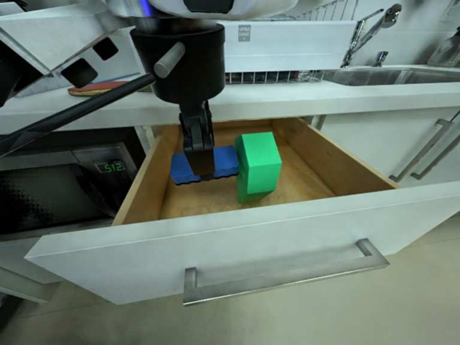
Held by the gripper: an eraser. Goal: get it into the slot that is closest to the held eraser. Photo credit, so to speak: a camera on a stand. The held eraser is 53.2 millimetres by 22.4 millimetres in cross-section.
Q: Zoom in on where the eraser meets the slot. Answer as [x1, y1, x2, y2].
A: [160, 90, 280, 210]
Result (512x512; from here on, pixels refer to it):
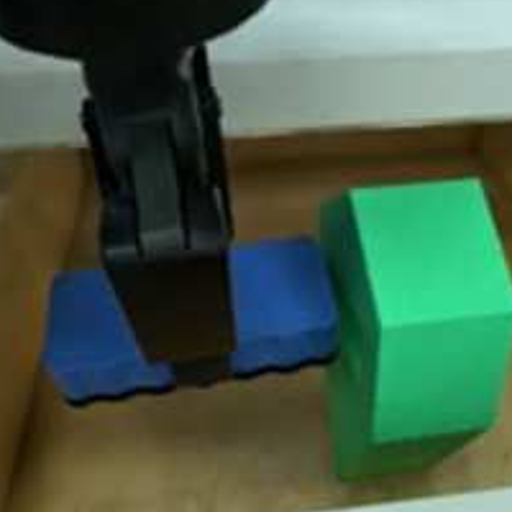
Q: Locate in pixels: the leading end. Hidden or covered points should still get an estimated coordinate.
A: [328, 295]
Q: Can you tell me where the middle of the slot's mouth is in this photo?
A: [343, 315]
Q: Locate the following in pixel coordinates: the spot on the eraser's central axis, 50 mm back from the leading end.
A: [203, 316]
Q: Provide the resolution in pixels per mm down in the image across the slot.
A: 2.6
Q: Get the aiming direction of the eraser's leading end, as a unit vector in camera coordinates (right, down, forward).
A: [0.98, -0.17, 0.09]
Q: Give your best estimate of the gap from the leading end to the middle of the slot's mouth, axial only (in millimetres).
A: 3 mm
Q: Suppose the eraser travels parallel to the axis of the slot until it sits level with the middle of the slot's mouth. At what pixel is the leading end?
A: [337, 294]
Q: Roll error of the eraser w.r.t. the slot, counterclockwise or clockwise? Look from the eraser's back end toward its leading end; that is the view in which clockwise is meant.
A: clockwise
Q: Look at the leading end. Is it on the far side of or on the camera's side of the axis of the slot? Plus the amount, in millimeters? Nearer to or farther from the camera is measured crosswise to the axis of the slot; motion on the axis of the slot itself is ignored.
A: Unclear from this view: somewhere between 10 mm to the camera's side and 10 mm to the far side. I'd look again from closer, or from another side.
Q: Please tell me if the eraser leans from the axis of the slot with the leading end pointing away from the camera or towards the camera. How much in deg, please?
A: towards, 3 degrees
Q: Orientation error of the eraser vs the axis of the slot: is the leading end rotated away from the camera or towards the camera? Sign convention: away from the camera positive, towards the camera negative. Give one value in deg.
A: -3
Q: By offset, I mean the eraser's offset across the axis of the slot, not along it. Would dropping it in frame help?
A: Yes
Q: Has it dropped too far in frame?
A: No
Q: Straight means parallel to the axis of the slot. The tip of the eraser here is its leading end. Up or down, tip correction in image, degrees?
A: Down 3°
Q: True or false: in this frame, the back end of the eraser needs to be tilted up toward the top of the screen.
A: True
